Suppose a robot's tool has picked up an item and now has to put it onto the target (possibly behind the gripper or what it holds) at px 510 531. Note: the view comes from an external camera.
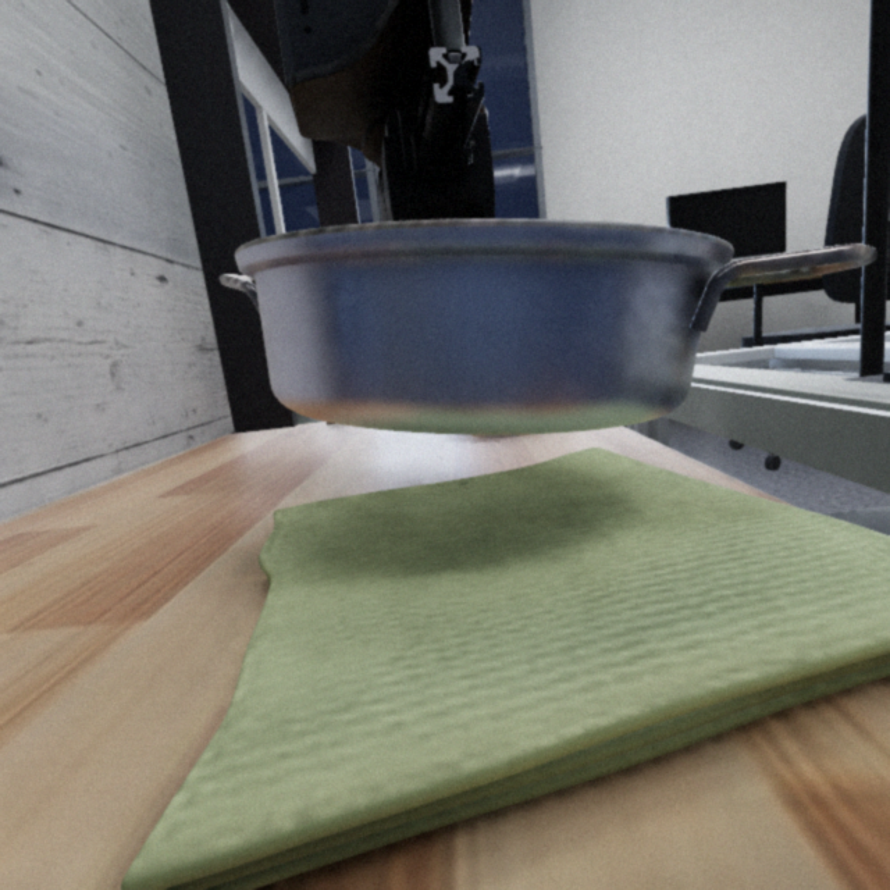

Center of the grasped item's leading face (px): (475, 399)
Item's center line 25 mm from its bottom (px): (477, 285)
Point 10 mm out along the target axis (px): (505, 483)
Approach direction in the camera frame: [0.12, 0.98, 0.18]
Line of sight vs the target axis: 70 degrees
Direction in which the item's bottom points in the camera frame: [0.00, 0.97, 0.22]
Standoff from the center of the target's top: 25.2 mm
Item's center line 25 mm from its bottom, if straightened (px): (463, 286)
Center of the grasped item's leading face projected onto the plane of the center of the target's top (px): (486, 505)
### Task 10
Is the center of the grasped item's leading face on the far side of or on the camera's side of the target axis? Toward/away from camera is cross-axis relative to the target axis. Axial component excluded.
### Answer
Far side
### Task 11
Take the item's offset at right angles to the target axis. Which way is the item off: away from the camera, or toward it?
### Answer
away
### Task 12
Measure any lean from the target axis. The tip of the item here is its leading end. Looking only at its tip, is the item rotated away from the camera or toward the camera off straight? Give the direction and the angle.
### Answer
Away from the camera, 2°
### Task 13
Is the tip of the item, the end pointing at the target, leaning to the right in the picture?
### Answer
No
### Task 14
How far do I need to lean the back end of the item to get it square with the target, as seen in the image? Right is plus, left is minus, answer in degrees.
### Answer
-7°
